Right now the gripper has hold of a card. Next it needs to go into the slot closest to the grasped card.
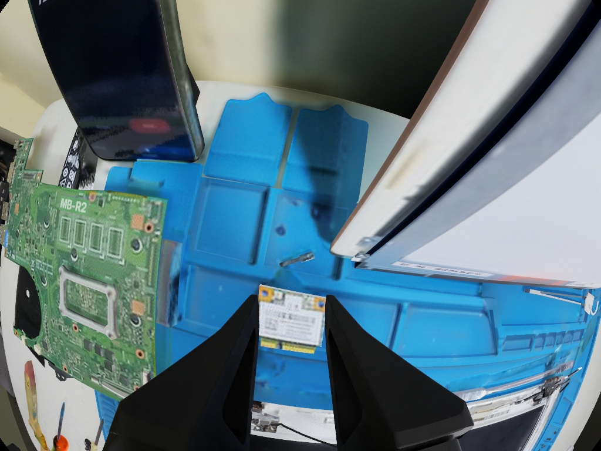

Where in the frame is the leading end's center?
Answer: (290,319)

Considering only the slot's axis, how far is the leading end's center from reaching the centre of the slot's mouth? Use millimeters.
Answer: 4.9 mm

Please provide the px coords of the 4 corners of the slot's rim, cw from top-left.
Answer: (189,264), (401,303), (387,357), (181,320)

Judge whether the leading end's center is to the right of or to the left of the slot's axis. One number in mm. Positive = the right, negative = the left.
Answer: 0.5

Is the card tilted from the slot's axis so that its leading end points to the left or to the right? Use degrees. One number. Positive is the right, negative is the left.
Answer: -1.1

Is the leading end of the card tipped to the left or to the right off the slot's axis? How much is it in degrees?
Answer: Left, 1.1 degrees

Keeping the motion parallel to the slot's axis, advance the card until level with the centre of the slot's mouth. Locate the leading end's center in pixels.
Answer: (290,316)

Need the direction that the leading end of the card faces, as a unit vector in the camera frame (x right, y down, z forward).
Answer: [-0.02, 0.04, 1.00]

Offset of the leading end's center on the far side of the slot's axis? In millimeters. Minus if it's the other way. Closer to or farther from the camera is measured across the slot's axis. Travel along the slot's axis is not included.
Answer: -0.3

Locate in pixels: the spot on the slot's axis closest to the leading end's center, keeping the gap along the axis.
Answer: (289,320)
